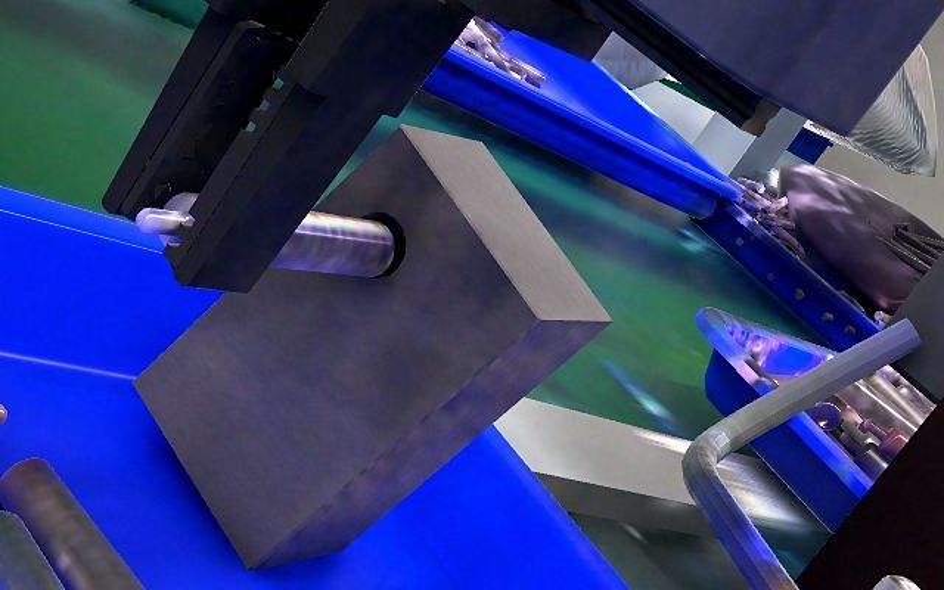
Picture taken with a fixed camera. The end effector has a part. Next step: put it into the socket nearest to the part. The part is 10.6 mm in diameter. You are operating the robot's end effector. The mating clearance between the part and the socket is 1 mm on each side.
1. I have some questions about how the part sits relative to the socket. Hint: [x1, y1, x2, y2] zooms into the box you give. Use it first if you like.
[280, 140, 480, 340]
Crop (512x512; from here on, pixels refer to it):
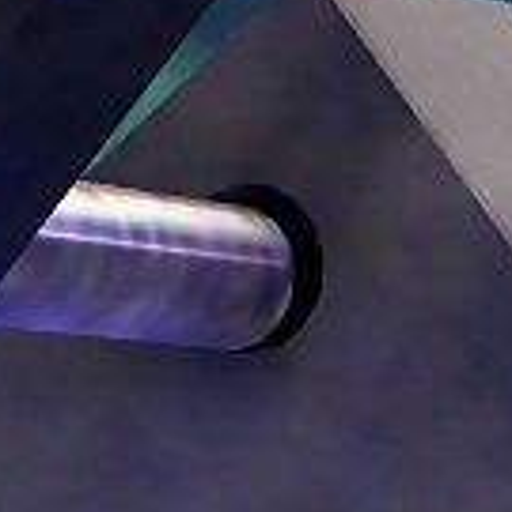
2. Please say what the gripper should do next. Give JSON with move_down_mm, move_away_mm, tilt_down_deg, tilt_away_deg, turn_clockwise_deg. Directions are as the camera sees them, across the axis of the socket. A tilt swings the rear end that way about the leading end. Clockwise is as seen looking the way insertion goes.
{"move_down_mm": -0.8, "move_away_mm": 0.1, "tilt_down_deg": 1, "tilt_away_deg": -3, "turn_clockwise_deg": 0}
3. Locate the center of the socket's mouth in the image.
x=247, y=268
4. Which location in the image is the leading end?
x=237, y=278
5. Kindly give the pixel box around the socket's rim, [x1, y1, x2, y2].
[173, 183, 323, 354]
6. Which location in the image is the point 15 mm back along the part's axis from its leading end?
x=120, y=263
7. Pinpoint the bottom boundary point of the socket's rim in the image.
x=240, y=354
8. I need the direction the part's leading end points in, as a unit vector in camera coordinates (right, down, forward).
[0.50, 0.05, 0.86]
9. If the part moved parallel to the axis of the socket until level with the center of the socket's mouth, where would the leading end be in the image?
x=247, y=279
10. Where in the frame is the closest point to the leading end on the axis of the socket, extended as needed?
x=237, y=267
